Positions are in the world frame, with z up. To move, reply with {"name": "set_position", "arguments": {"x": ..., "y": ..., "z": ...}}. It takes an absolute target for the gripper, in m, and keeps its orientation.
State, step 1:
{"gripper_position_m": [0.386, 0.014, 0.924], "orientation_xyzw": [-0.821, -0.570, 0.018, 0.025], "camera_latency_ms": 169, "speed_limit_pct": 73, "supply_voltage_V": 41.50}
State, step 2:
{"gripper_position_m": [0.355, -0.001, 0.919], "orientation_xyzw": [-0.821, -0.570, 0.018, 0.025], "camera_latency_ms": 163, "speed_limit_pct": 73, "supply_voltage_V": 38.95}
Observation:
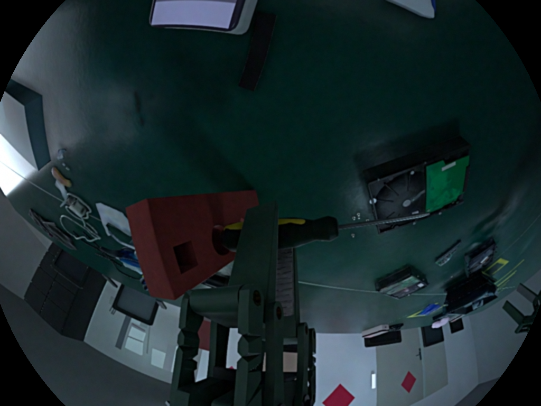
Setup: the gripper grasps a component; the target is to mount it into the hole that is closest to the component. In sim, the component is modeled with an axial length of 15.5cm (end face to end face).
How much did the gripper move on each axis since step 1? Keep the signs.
[-0.031, -0.015, -0.005]
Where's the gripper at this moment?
[0.355, -0.001, 0.919]
